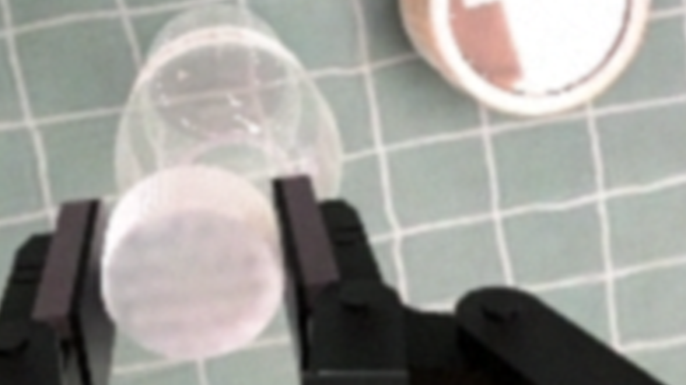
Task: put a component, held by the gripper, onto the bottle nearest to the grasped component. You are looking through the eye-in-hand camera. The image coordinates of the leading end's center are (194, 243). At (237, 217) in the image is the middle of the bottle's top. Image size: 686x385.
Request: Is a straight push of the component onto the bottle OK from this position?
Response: No. Tilt the component's rear end 12° toward the viewer, pivoting on its leading end. Shift the component 8.6 mm to the right and 6.5 mm away from the viewer. Then push it straight on.

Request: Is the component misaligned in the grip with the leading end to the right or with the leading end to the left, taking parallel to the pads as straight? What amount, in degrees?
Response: 1° right
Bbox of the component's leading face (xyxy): [105, 164, 280, 317]
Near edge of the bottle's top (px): (233, 157)
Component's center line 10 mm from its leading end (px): (194, 273)
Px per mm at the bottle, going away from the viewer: 4.6
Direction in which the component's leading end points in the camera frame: [-0.10, -0.36, 0.93]
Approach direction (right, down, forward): [-0.11, -0.17, 0.98]

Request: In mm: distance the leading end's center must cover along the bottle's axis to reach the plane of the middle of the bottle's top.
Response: Unclear from this far: roughly 30 to 52 mm. A closer look would help.
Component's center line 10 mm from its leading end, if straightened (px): (193, 262)
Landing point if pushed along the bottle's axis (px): (194, 191)
